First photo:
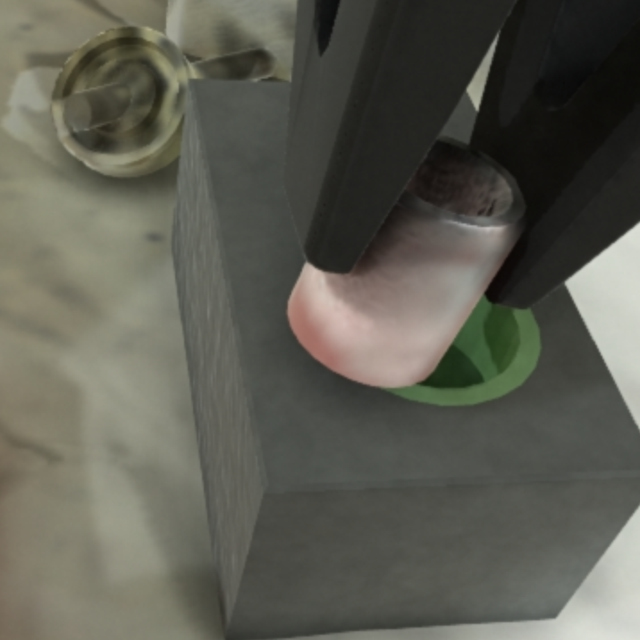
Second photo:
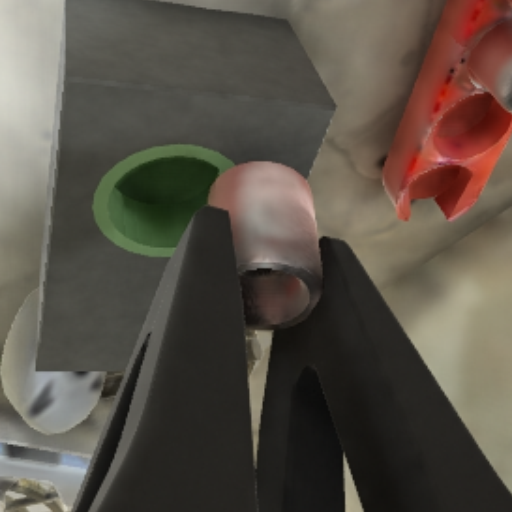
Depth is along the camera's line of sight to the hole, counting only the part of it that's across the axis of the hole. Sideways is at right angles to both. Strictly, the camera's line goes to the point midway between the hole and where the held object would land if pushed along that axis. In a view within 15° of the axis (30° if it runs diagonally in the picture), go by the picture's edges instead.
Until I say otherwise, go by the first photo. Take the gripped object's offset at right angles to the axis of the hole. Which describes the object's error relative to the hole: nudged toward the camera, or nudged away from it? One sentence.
It's nudged toward the camera.
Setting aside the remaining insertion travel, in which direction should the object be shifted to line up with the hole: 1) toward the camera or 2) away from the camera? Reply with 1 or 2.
2
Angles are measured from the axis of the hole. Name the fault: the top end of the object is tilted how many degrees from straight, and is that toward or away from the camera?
7 degrees away from the camera
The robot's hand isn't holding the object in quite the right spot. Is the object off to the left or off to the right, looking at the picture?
It's off to the left.
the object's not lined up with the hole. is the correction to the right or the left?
to the right
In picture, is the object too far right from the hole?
No
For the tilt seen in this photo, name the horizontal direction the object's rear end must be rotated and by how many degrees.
Left, 8°
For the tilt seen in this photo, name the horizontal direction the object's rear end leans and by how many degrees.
Right, 8°
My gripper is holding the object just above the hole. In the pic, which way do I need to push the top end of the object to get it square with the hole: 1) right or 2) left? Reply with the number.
2
